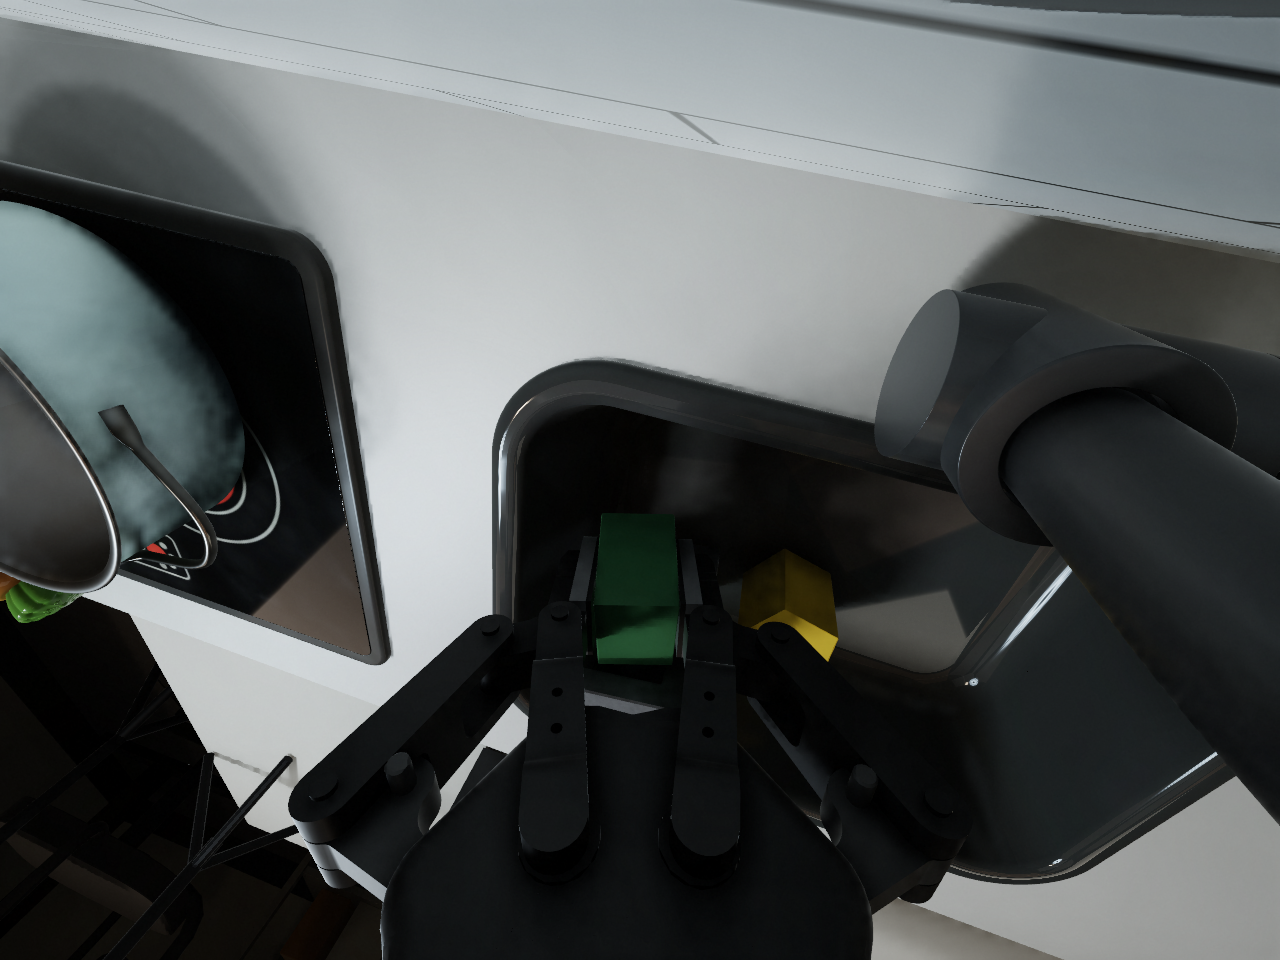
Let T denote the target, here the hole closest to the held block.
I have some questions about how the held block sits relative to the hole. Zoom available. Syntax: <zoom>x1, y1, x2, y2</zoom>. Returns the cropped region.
<zoom>520, 520, 750, 750</zoom>
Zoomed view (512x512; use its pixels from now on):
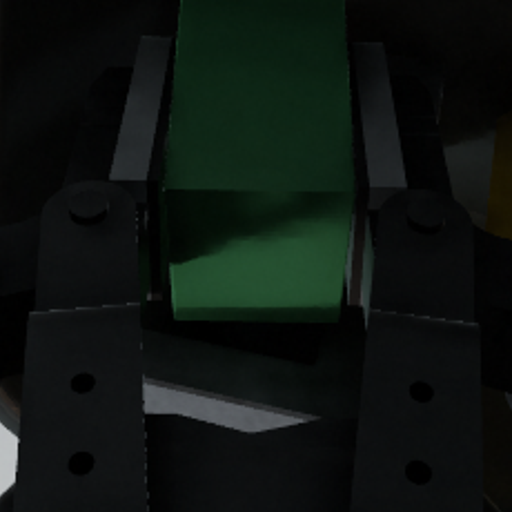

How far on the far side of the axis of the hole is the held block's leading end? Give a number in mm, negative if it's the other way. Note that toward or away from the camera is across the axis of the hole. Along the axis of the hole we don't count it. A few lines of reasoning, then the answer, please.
Leading end at [258, 215], hole at [256, 247]
Gap along the axis ≈ 5.8 mm
Pushed straight in, it lands at [257, 239]
Its miss has a component of 8.4 px farther from the camera
Scale that way ≈ 4.45 px/mm
Offset = 8.4 / 4.45 = 1.9 mm
Answer: 1.9

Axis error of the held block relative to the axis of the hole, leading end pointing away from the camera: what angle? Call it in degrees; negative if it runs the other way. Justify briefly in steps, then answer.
If it were straight, the held block would be seen about 44° from end-on
It's seen about 32° from end-on
Its tail end leans 44 - 32 = 12° closer to the camera, so its leading end points farther from the camera
Answer: 12

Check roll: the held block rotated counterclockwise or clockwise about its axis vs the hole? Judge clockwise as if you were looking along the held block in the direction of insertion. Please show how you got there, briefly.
Across its leading end, its midline runs from [181, 214] to [334, 216]
Matched to the hole, that would run from [184, 198] to [333, 232]
So it's rolled about 13° counterclockwise
Answer: Counterclockwise
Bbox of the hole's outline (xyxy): [137, 152, 358, 366]
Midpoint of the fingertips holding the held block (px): [260, 109]
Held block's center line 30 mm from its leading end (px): [260, 106]
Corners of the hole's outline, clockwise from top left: [209, 152], [358, 179], [315, 366], [137, 327]
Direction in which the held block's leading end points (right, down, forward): [-0.02, 0.74, 0.67]
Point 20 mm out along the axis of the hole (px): [258, 161]
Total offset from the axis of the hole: 1.9 mm
